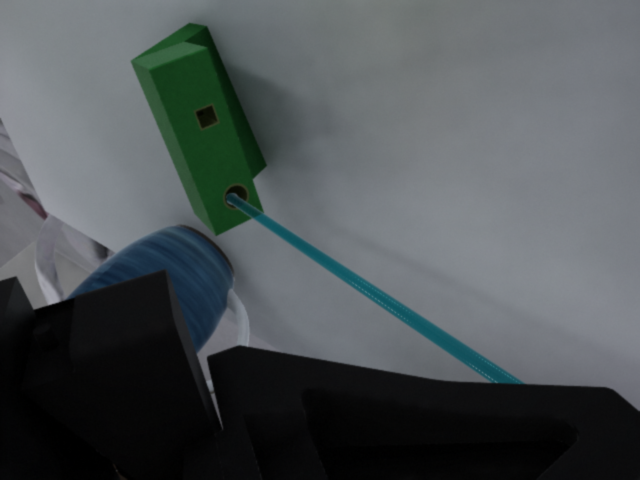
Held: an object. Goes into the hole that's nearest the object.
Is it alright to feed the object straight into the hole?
No. Tilt the object's tail end 3.3 degrees left, pivoting on its leading end. Move the object 3.2 mm right. Then push it straight in.

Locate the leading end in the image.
(229,197)

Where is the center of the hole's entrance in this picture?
(236,196)

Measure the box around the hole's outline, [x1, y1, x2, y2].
[225, 185, 247, 207]

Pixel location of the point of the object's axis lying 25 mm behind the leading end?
(256,214)

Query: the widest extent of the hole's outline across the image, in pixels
23 px

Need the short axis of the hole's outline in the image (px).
21 px

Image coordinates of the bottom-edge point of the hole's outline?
(236,207)

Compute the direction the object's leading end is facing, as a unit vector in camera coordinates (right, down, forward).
[-0.54, -0.33, 0.77]

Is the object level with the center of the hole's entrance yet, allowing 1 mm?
Yes

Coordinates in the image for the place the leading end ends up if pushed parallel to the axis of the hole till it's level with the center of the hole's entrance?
(229,196)

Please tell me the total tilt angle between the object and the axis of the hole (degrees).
3.4 degrees
